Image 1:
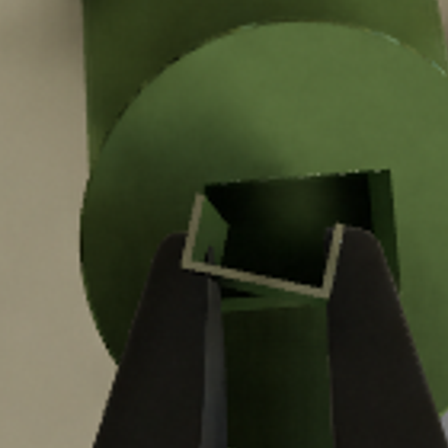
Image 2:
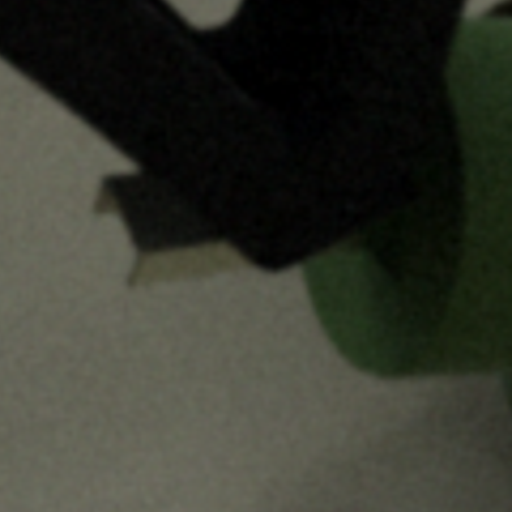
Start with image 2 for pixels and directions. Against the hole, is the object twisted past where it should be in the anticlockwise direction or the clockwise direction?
clockwise
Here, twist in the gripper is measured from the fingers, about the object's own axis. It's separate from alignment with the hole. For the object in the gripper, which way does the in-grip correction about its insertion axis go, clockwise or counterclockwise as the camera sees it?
counterclockwise
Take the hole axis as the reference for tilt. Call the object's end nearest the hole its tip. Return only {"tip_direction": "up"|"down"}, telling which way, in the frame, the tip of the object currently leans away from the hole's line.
{"tip_direction": "up"}
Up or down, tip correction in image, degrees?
Down 7°
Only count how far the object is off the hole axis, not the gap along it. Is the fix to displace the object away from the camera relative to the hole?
Yes
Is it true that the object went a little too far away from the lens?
No
